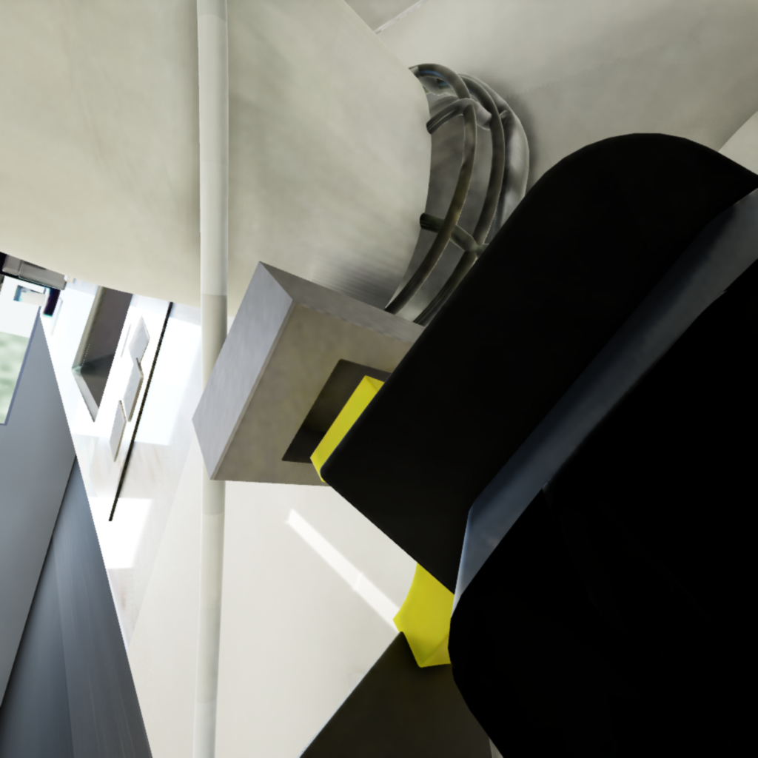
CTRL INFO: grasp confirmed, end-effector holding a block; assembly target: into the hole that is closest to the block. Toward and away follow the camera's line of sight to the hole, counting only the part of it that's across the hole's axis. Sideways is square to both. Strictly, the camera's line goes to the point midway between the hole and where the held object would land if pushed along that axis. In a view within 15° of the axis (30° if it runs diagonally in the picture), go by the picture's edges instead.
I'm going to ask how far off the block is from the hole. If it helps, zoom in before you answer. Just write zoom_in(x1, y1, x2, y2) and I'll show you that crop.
zoom_in(180, 220, 540, 580)
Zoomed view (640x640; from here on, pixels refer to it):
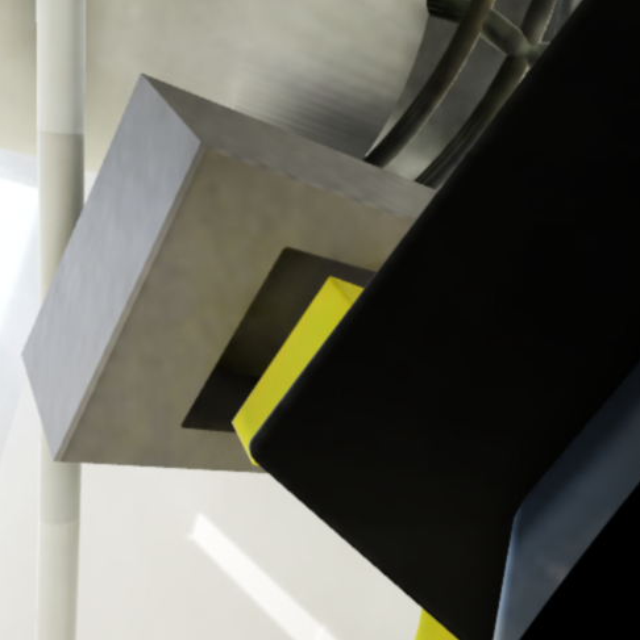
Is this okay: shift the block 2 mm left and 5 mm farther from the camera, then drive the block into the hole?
No. That move goes the wrong way. Tilt the block's back end 3 degrees farther from the camera, pivoting on its leading end. Twist it 4 degrees counterclockwise, as seen from its back end. Move the block 2 mm left and 5 mm closer to the camera. Then push it straight in.
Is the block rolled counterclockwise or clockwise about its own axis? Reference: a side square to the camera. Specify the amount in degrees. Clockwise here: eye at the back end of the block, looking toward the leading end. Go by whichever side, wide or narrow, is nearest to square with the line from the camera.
counterclockwise, 28 degrees
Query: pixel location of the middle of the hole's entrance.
(324, 357)
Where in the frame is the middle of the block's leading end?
(352, 370)
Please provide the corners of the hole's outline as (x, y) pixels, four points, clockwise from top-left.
(276, 243), (453, 293), (362, 444), (181, 427)
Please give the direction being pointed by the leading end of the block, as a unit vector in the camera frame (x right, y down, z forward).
[-0.43, -0.49, 0.75]
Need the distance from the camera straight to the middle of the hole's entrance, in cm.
13.0 cm
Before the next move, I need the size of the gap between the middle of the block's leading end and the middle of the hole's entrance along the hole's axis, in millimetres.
1 mm
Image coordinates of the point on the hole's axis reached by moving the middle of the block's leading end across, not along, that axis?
(327, 361)
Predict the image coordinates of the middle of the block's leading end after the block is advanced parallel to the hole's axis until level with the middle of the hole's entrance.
(349, 366)
